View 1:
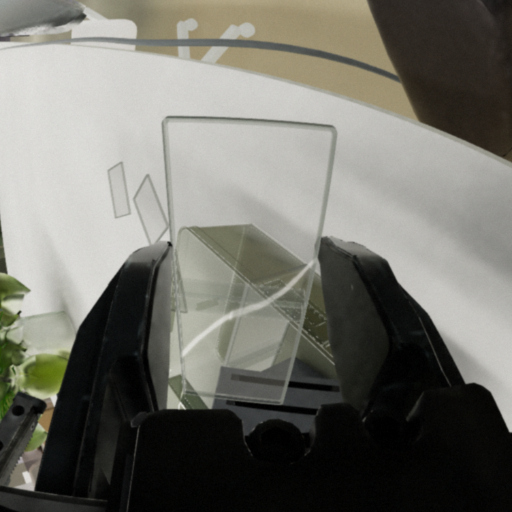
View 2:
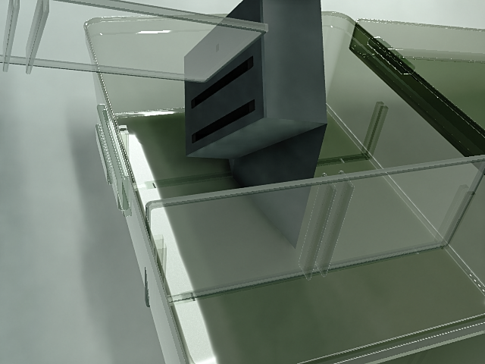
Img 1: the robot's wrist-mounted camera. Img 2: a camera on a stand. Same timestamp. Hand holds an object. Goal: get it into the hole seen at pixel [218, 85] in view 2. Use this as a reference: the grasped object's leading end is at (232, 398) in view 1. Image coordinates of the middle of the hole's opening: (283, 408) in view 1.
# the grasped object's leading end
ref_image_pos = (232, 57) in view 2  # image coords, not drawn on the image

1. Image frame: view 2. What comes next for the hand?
Move the object 8.8 mm toward the bottom of the picture and 19.4 mm further from the camera. Then push it straight in.
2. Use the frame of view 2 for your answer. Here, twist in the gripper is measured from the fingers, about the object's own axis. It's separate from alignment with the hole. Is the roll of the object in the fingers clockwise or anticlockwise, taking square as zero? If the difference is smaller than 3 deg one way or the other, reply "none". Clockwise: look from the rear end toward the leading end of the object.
Clockwise
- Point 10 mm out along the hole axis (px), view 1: (287, 396)
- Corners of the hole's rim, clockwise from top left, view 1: (235, 399), (332, 410), (331, 416), (234, 405)
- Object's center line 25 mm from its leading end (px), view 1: (236, 360)
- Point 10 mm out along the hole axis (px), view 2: (189, 82)
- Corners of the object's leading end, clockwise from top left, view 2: (204, 77), (267, 23), (268, 31), (205, 83)
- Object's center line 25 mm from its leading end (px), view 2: (146, 46)
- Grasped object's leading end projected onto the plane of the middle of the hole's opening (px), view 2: (248, 59)
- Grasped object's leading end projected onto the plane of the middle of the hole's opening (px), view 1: (232, 404)
